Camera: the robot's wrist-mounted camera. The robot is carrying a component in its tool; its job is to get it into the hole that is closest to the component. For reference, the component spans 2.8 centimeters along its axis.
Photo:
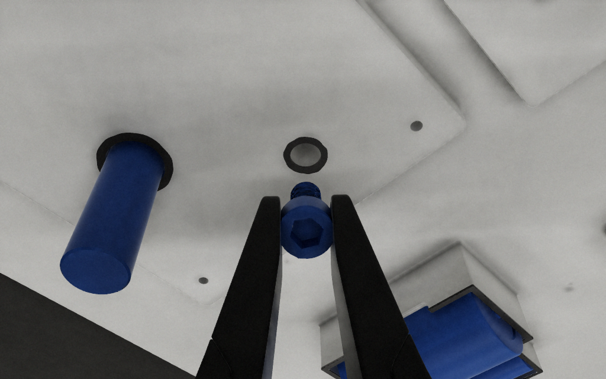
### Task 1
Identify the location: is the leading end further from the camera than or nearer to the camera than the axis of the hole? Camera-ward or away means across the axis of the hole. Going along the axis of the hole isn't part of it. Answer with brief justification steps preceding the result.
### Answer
Leading end at [305, 195], hole at [305, 156]
Gap along the axis ≈ 14.8 mm
Pushed straight in, it lands at [305, 163]
Its miss has a component of 7.0 px further from the camera
Scale that way ≈ 2.83 px/mm
Offset = 7.0 / 2.83 = 2.5 mm
Answer: Further

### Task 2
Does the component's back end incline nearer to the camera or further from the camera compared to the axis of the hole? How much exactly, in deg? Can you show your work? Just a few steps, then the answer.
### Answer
If it were straight, the component would be seen about 39° from end-on
It's seen about 17° from end-on
Its back end leans 39 - 17 = 22° nearer to the camera, so its leading end points further from the camera
Answer: 22° nearer

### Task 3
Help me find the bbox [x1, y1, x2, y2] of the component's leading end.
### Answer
[290, 181, 320, 209]

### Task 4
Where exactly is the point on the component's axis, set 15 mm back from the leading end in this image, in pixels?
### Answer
[306, 213]

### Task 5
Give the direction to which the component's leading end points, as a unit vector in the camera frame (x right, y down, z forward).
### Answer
[0.00, -0.28, 0.96]

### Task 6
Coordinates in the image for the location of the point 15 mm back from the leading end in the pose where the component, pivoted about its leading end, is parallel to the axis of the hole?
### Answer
[306, 233]
